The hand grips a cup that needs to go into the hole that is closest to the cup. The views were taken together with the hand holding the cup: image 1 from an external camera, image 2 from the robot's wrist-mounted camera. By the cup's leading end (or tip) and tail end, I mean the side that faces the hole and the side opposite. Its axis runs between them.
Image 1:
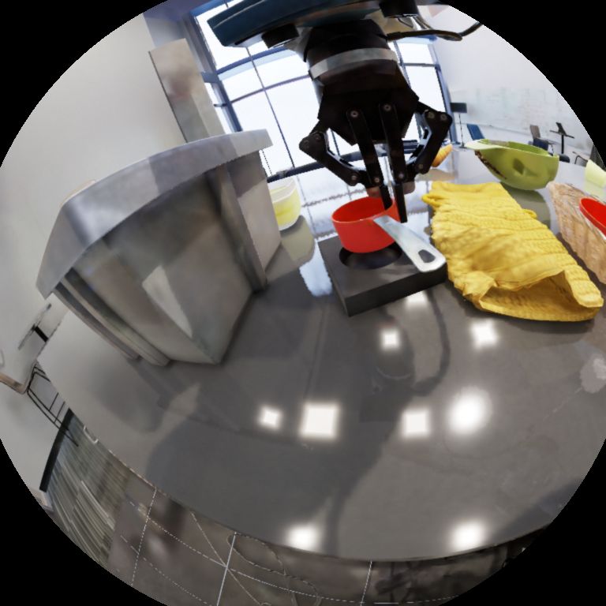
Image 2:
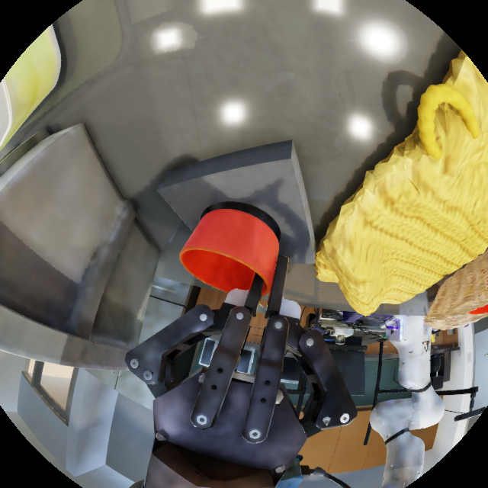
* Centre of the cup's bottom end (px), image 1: (371, 237)
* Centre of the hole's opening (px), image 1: (370, 250)
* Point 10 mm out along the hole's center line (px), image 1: (369, 241)
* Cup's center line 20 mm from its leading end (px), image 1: (366, 219)
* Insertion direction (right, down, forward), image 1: [0.30, 0.72, 0.63]
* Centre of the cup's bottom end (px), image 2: (239, 236)
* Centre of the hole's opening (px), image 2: (239, 231)
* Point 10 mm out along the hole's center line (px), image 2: (236, 241)
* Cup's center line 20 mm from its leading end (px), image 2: (229, 260)
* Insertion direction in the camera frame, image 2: [0.21, -0.83, 0.52]
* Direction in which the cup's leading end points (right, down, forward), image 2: [0.31, -0.79, 0.52]
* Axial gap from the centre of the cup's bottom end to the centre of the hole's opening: 10.0 mm
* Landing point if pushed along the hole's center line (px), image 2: (242, 226)
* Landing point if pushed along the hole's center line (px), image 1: (372, 246)
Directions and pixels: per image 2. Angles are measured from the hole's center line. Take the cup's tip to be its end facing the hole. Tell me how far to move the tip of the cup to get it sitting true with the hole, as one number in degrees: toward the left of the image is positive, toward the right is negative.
5.9°
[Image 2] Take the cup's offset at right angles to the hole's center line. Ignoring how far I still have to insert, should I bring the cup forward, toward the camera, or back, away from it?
I should bring it back.
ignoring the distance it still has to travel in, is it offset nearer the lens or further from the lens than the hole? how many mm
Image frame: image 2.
nearer the lens, 7.6 mm
